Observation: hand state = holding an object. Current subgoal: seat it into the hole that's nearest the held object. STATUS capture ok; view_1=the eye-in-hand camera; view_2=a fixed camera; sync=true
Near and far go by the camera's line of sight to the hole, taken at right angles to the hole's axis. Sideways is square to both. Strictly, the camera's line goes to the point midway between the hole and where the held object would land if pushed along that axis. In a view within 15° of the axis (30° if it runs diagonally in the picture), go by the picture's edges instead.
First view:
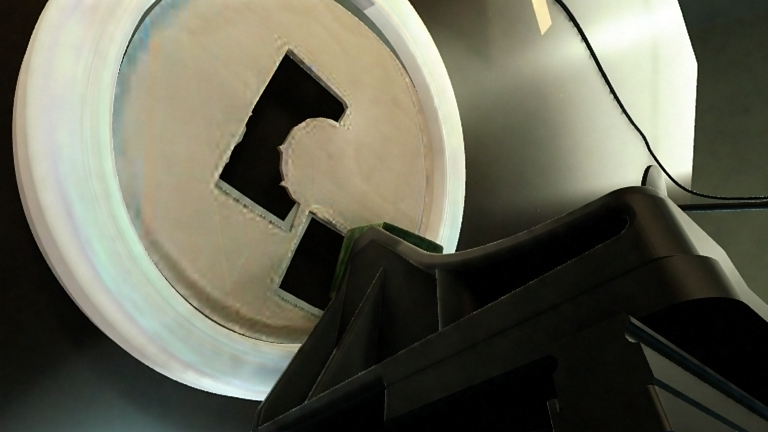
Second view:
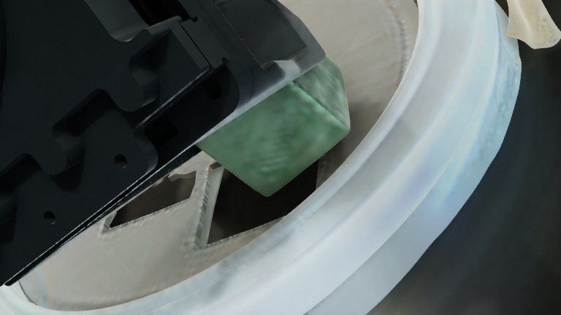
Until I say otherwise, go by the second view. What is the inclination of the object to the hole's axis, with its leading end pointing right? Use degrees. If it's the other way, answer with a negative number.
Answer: 13

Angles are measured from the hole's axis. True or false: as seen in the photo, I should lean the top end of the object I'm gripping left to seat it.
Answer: False

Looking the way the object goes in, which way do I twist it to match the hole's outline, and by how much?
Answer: Clockwise, 7°

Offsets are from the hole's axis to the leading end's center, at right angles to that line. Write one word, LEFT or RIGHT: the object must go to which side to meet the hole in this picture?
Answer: LEFT

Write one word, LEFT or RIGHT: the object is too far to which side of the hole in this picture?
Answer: RIGHT

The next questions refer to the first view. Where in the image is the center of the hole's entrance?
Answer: x=327, y=270

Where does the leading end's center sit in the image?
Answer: x=367, y=272

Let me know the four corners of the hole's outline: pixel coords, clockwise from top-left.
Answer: x=309, y=209, x=372, y=250, x=344, y=327, x=273, y=294

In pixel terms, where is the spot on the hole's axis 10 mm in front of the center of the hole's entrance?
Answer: x=343, y=271

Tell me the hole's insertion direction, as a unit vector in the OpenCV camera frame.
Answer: [-0.70, 0.03, 0.71]

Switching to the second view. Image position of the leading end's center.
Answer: x=306, y=133

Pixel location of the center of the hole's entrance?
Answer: x=259, y=182

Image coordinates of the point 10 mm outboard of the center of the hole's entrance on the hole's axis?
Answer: x=238, y=157

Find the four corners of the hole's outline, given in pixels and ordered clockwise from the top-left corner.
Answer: x=209, y=164, x=322, y=116, x=316, y=203, x=192, y=252

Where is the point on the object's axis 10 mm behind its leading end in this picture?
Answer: x=279, y=111

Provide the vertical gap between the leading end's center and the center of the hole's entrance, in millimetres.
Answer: 4.1

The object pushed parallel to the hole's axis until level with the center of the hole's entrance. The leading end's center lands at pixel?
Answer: x=314, y=144

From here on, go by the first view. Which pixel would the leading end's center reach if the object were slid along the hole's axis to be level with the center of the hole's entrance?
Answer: x=360, y=271

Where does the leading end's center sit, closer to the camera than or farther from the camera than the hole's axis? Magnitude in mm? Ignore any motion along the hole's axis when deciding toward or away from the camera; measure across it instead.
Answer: 17.7 mm farther

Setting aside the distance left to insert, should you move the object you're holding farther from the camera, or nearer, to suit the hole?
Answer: Nearer
